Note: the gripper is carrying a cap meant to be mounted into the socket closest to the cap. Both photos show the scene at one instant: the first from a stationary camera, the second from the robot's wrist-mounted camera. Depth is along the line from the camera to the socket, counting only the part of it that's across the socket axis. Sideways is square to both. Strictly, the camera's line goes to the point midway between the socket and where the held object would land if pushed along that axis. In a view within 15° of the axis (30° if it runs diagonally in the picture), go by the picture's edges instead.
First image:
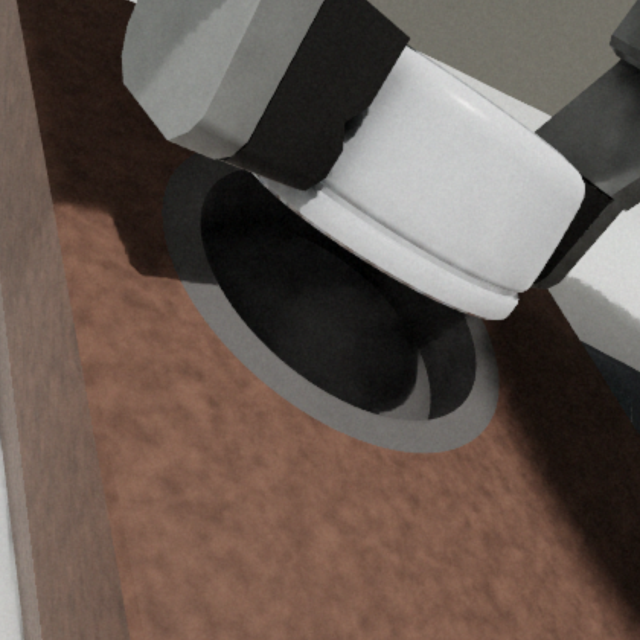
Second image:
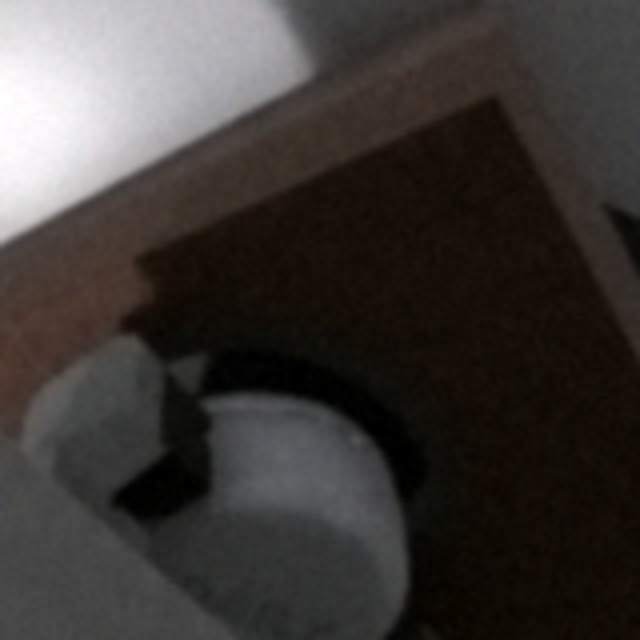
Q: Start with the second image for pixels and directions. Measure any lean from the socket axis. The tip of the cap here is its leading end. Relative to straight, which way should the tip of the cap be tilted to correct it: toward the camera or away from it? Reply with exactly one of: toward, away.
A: toward
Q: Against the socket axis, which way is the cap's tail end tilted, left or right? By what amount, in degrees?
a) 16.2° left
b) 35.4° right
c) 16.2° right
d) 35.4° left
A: c
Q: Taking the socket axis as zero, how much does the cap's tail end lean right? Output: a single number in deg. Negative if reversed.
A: 16.2
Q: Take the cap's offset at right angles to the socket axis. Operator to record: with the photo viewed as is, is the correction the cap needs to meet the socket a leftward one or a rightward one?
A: Rightward
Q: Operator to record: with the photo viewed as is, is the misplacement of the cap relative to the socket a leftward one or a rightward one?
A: Leftward
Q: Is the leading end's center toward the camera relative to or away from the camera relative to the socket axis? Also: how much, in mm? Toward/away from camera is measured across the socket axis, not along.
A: Toward, 1.9 mm
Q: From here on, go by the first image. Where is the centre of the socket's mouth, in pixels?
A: (354, 284)
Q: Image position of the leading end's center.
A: (378, 231)
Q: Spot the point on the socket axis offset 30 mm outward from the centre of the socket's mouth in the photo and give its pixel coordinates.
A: (501, 107)
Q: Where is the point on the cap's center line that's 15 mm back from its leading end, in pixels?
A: (443, 124)
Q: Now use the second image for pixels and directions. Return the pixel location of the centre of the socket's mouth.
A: (266, 478)
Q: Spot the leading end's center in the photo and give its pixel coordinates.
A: (246, 510)
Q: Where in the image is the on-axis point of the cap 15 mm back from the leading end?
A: (256, 586)
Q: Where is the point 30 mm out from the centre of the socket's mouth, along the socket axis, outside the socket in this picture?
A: (214, 635)
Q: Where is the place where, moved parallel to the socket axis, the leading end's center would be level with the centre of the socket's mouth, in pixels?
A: (261, 466)
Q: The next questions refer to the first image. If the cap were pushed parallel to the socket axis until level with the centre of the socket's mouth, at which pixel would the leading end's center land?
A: (340, 278)
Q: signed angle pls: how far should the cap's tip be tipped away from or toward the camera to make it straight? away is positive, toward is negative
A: +16.2°
